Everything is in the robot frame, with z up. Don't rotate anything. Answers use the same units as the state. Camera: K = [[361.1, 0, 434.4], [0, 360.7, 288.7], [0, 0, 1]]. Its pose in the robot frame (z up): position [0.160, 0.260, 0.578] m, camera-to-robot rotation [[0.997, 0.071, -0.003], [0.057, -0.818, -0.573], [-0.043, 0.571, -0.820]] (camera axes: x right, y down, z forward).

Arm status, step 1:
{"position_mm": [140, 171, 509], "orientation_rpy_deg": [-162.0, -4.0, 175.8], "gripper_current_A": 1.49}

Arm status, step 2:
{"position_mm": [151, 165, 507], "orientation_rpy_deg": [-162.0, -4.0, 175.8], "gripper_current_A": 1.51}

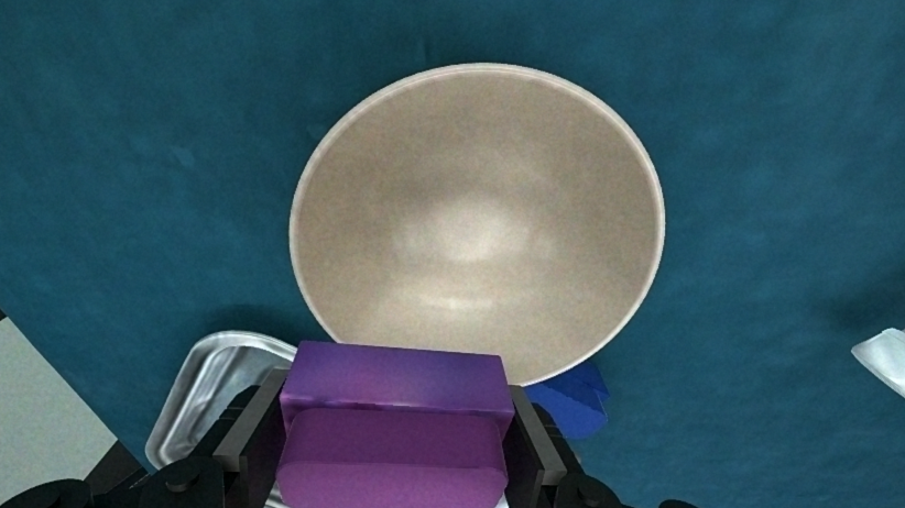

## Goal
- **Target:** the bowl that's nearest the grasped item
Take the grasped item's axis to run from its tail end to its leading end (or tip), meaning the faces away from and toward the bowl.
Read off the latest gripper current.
1.51 A
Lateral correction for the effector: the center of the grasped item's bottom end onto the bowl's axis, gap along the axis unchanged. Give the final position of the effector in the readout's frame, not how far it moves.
[172, 194, 507]
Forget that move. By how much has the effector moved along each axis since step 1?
[11, -6, -2]
